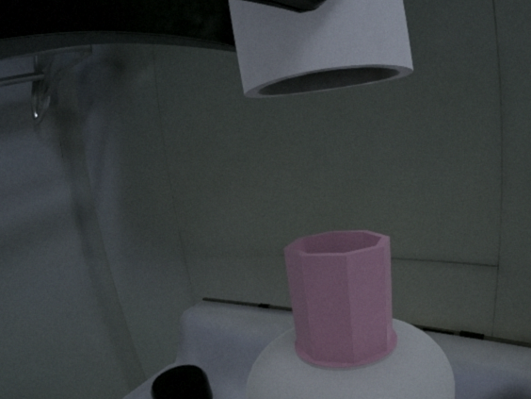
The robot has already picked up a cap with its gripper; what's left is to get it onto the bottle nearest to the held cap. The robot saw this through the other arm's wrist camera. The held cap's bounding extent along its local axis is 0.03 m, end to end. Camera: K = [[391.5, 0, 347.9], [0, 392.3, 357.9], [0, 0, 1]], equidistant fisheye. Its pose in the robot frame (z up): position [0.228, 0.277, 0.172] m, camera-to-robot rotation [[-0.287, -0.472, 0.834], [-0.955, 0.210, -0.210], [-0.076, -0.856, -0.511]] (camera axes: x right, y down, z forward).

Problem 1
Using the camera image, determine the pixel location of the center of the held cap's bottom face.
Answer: [328, 81]

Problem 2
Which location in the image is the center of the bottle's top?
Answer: [336, 241]

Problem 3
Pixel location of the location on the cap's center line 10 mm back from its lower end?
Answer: [318, 18]

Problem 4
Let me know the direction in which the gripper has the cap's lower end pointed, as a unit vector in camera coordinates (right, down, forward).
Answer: [0.14, 0.83, 0.54]

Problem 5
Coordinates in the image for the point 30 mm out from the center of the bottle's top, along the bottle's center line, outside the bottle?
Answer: [321, 69]

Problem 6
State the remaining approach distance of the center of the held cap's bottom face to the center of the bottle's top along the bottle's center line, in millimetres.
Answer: 26.3 mm

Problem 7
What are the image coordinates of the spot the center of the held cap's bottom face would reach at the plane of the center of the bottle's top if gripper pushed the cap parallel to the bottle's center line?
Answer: [343, 253]

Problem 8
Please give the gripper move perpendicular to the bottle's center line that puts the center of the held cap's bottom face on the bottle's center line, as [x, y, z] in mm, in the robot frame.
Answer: [8.5, -1.2, 0.0]

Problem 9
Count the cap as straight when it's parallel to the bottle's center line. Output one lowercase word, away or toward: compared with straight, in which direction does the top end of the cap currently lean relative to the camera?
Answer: toward

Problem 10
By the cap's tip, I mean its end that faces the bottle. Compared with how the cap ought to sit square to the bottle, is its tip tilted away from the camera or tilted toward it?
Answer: Away from the camera

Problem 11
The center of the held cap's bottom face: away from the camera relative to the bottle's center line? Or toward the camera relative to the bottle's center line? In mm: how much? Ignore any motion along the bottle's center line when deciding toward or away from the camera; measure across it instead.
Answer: toward, 8.5 mm

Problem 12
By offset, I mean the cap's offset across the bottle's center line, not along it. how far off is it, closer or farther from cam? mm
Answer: closer, 8.5 mm

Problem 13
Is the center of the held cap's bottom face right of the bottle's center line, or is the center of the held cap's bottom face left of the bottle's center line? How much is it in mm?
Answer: right, 0.9 mm

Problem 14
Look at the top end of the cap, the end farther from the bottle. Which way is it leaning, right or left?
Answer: Left

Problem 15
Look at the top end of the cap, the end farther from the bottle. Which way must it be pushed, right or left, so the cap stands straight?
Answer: Right

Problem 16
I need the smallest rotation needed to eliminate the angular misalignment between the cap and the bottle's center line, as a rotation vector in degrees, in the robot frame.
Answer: [4, 1, 0]

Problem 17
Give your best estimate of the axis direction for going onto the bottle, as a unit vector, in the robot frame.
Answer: [0.00, 0.00, -1.00]

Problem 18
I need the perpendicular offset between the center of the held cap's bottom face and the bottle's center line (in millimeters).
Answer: 8.6 mm
